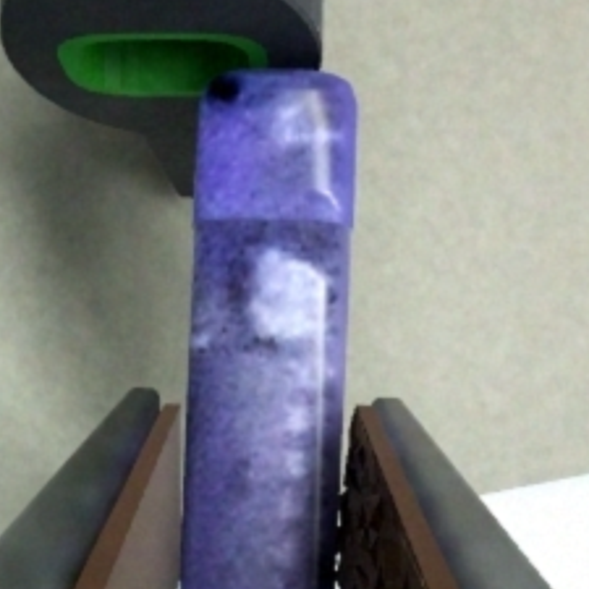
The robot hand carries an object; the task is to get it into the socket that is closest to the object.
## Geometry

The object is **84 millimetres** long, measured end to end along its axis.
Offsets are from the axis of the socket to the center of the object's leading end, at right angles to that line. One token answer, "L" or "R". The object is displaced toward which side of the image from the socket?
R
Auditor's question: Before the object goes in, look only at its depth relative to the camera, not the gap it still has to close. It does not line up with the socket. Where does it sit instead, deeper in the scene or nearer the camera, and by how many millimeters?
Deeper in the scene, 2 mm
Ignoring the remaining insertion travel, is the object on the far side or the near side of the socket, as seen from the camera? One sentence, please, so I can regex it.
It is on the far side.
